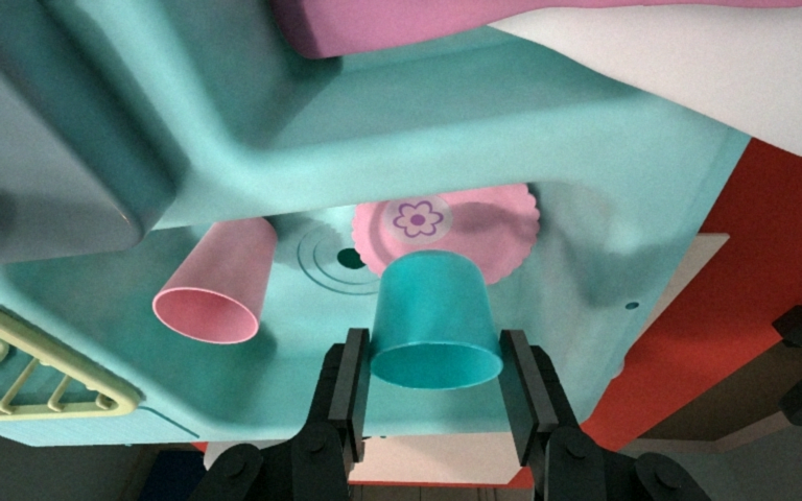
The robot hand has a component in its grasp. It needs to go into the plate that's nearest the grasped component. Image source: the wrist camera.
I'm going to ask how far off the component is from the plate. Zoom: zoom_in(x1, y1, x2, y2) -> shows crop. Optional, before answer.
zoom_in(240, 50, 620, 430)
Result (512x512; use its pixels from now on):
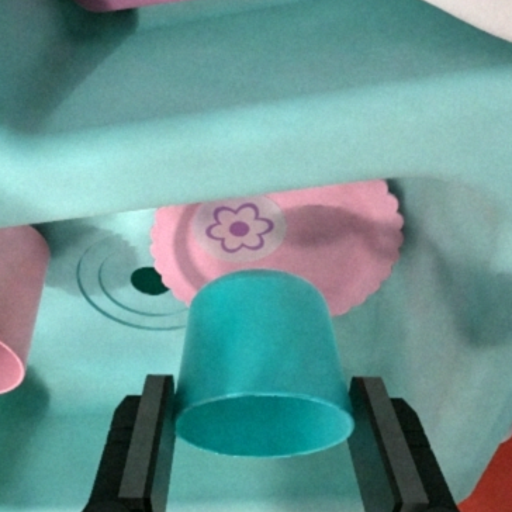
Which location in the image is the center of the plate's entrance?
(268, 254)
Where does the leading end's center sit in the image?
(257, 301)
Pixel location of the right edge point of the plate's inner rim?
(376, 247)
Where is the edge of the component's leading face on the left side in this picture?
(197, 304)
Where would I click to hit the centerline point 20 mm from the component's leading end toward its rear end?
(259, 357)
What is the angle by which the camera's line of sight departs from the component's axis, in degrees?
56
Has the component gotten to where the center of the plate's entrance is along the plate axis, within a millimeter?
no
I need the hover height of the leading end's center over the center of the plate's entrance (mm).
26.0
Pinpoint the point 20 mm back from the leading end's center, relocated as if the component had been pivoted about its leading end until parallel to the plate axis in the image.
(259, 353)
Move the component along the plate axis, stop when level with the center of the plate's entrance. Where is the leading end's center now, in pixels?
(254, 247)
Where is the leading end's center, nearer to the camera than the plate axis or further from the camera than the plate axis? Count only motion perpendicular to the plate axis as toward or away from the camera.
nearer
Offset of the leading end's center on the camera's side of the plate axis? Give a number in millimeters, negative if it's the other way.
4.1
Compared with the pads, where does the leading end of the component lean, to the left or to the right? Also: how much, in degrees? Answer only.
0 degrees
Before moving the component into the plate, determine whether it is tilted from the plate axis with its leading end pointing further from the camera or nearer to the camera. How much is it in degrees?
6 degrees nearer
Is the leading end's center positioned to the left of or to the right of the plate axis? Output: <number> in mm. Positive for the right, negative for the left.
-5.1
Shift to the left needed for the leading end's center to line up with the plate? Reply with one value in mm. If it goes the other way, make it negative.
-5.1
